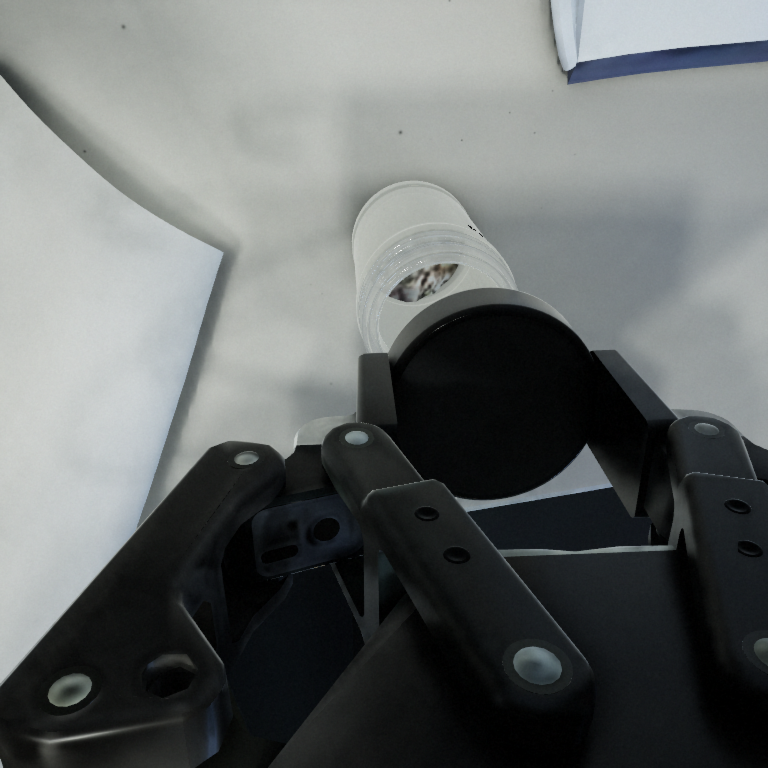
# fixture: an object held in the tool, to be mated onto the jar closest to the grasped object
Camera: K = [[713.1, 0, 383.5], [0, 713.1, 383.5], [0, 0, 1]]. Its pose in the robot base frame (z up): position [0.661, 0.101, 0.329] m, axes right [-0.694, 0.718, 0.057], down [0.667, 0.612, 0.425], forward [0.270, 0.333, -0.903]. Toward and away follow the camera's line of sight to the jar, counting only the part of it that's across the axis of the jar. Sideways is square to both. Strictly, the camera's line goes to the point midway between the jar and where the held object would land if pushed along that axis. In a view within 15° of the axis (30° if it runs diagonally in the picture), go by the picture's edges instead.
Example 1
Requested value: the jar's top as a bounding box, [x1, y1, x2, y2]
[367, 253, 522, 399]
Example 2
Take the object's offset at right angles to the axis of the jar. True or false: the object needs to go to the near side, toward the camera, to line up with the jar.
True
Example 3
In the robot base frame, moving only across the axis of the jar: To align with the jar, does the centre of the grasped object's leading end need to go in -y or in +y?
-y
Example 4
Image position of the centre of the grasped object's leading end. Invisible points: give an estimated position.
(483, 386)
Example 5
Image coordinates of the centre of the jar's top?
(445, 329)
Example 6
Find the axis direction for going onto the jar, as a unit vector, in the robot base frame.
[0.00, 0.00, -1.00]
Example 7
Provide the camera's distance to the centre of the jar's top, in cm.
19.8 cm
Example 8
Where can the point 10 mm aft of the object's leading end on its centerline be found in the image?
(490, 404)
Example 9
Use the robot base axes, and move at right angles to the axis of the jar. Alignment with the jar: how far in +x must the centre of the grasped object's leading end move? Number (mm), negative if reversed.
1
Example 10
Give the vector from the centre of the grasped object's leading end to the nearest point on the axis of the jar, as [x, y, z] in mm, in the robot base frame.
[1.0, -6.7, 0.0]
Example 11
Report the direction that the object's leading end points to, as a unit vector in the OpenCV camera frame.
[-0.05, -0.42, 0.91]
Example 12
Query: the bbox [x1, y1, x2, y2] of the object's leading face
[381, 287, 585, 473]
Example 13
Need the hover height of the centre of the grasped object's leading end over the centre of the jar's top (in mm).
29 mm
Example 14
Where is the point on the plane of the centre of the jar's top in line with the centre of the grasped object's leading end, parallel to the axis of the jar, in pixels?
(464, 342)
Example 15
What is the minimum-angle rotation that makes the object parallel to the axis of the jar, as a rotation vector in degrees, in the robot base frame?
[-1, 0, 0]
